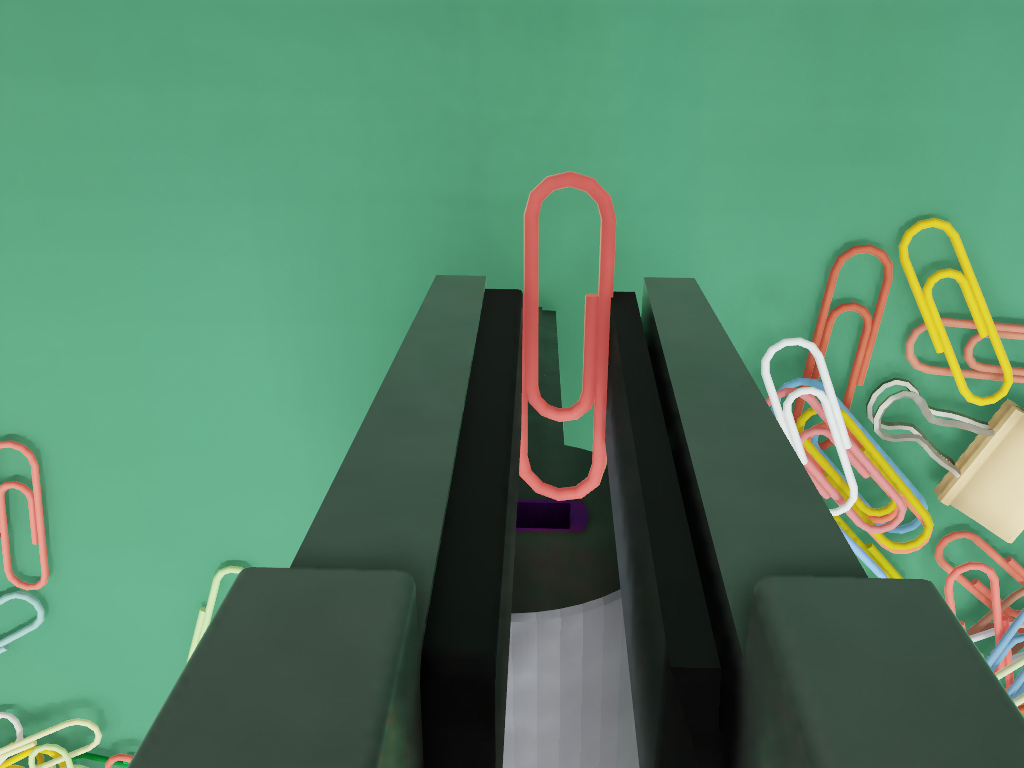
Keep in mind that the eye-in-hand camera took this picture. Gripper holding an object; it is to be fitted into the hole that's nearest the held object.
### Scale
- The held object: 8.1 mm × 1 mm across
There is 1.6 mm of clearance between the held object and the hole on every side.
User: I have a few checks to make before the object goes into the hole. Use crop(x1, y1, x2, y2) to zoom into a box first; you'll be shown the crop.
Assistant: crop(240, 20, 870, 650)
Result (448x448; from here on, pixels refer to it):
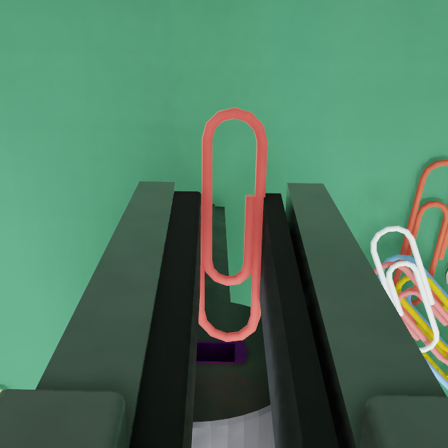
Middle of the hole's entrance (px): [192, 351]
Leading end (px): [226, 342]
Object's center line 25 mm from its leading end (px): [230, 132]
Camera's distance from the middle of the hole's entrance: 9.0 cm
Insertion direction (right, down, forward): [0.01, 0.91, 0.41]
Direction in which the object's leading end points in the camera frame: [0.00, 0.95, 0.32]
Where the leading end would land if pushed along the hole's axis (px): [226, 366]
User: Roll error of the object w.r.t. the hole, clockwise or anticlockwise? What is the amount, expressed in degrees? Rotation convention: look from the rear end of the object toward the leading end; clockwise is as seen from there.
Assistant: Clockwise, 12°
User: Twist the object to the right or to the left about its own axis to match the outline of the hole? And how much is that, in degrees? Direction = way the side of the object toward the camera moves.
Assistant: Right, 12°
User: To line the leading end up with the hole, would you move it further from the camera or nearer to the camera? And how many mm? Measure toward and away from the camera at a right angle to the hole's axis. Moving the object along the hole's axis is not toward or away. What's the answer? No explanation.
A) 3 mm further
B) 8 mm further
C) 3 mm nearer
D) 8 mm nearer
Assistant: A
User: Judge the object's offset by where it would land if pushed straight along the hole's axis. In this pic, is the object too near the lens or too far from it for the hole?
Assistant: Too near
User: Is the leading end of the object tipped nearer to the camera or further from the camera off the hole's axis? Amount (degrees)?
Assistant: Nearer, 6°
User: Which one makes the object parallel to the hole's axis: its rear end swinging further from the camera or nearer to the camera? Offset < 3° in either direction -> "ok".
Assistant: Nearer
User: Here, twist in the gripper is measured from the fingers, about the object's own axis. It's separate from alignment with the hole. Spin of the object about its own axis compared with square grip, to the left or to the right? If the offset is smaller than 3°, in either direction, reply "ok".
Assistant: Left
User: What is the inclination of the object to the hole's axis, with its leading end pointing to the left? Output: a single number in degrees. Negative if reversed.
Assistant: 1
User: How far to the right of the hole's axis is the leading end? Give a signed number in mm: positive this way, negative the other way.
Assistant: 4
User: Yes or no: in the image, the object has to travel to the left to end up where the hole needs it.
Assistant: Yes
